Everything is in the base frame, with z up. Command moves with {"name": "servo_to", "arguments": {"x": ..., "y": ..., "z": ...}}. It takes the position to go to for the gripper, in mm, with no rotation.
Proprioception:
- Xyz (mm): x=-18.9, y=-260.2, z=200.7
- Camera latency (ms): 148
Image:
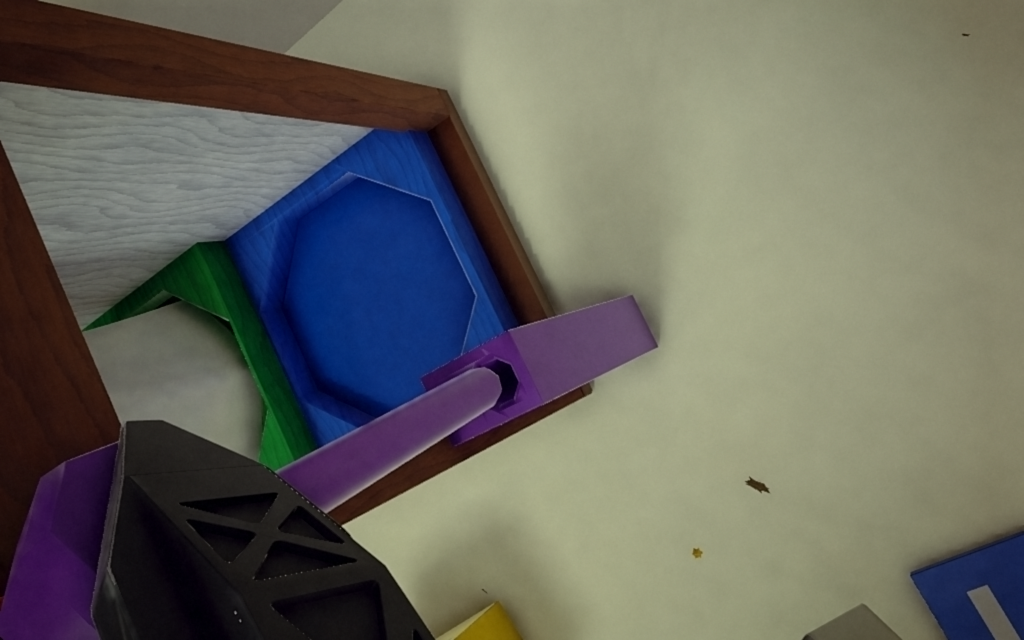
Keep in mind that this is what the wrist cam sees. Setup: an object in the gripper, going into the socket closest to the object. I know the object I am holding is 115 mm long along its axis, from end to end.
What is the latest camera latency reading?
148 ms
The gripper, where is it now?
x=-18.9, y=-260.2, z=200.7
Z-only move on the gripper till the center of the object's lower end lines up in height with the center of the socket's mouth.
{"name": "servo_to", "arguments": {"x": -18.9, "y": -260.2, "z": 186.4}}
